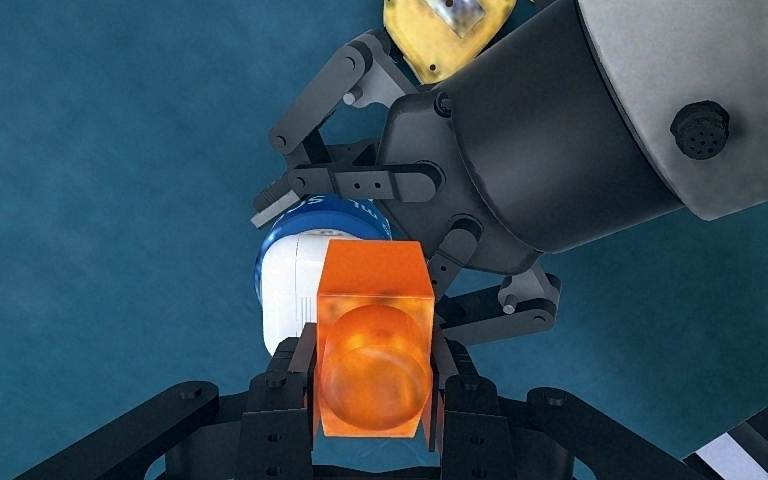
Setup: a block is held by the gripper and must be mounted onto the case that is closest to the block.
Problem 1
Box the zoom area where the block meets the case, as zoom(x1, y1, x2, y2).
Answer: zoom(180, 110, 550, 480)
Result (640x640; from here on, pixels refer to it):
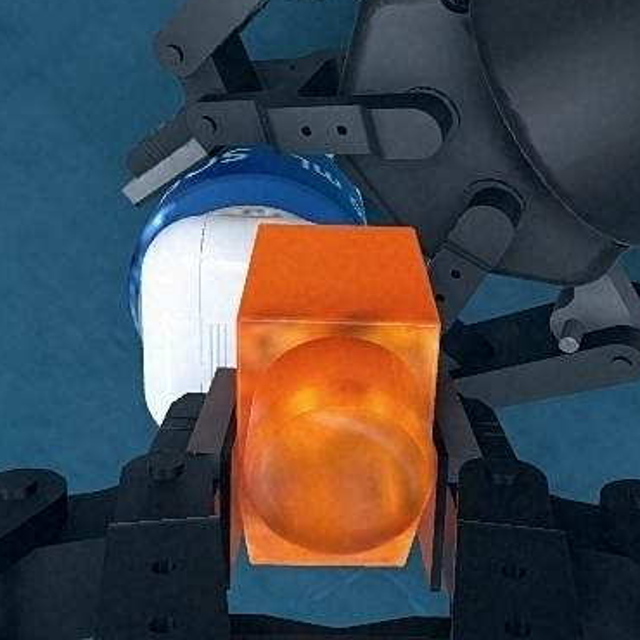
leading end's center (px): [332, 369]
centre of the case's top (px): [242, 354]
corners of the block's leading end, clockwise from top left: [258, 222], [415, 226], [397, 500], [257, 498]
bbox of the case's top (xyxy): [159, 260, 325, 441]
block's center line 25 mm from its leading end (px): [332, 441]
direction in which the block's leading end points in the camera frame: [-0.02, -0.33, 0.94]
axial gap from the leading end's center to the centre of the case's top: 12.0 mm
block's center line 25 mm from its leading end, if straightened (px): [332, 437]
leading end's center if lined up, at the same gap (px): [236, 381]
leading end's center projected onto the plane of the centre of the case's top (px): [332, 343]

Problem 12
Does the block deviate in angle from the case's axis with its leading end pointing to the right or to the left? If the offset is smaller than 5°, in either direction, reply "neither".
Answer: neither

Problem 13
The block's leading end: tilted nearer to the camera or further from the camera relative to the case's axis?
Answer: nearer

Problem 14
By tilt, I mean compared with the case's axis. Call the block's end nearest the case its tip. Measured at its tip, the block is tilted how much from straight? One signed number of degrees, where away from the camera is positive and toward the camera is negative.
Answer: -2°

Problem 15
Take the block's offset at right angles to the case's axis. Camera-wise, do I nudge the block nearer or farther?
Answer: farther

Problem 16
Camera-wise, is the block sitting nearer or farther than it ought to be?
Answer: nearer

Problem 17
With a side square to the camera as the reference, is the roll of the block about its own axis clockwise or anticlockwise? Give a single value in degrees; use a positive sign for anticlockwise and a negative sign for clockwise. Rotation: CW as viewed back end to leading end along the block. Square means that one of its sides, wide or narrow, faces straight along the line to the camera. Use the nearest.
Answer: -2
